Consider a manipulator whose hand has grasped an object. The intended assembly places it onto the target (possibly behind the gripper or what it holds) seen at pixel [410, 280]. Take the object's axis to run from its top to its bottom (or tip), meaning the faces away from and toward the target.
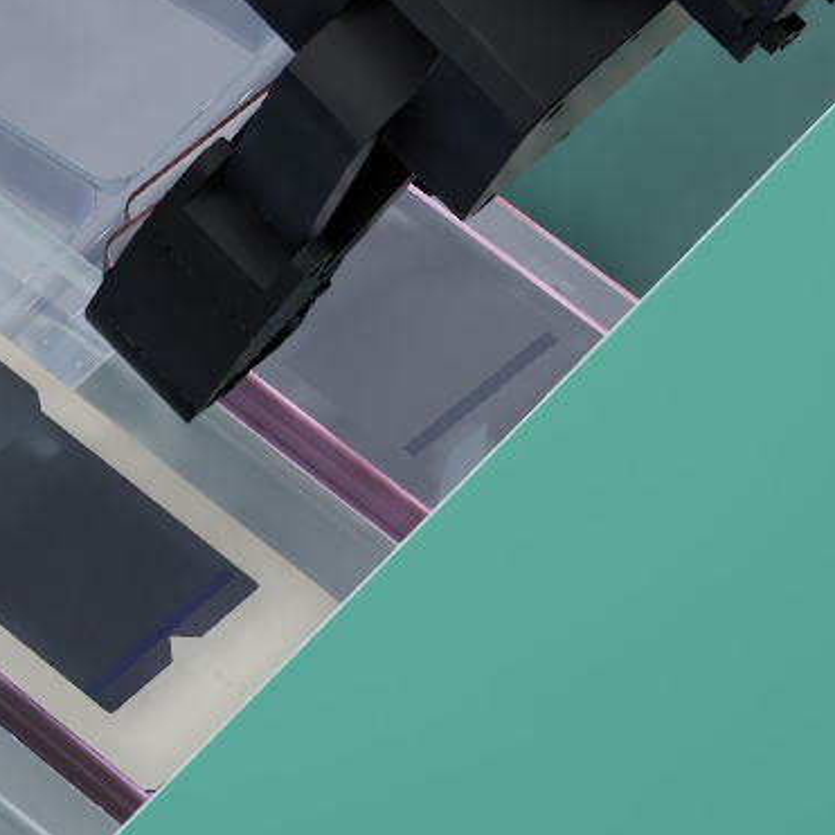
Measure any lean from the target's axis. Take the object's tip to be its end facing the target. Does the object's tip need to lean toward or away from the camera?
It needs to lean away from the camera.
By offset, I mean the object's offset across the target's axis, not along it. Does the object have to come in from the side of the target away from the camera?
No
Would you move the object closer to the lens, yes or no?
No
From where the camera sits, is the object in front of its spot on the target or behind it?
in front
